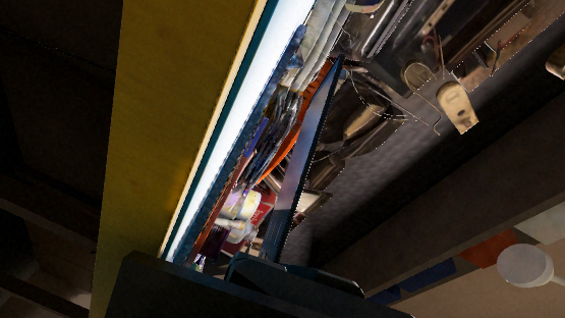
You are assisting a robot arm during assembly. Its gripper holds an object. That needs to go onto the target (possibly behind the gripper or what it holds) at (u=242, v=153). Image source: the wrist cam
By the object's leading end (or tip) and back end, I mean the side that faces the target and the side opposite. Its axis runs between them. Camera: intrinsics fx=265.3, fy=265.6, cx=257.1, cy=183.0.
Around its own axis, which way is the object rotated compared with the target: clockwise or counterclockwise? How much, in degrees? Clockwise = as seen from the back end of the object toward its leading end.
Counterclockwise, 0.5°
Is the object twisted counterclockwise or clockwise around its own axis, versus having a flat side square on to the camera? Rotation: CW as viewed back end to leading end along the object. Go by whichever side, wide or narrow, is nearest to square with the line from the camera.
Clockwise
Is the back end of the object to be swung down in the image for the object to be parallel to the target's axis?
Yes
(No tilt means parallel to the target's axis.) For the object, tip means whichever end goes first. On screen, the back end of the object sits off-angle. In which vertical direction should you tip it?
Down
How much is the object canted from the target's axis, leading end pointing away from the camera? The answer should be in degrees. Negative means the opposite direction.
3.7
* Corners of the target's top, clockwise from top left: (311, 21), (176, 278), (190, 251), (280, 81)
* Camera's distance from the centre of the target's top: 18.8 cm
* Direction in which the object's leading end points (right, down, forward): [-0.94, -0.33, -0.03]
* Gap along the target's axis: 38.4 mm
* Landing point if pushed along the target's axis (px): (241, 153)
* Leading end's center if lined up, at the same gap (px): (289, 178)
